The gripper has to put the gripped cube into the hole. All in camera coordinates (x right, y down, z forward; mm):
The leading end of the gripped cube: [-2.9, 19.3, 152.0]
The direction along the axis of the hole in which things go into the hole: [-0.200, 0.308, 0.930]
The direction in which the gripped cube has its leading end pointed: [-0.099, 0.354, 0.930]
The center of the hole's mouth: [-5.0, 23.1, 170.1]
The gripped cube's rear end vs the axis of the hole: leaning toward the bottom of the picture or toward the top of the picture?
up
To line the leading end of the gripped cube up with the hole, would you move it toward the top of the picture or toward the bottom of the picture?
up
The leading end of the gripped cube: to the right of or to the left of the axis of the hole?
left
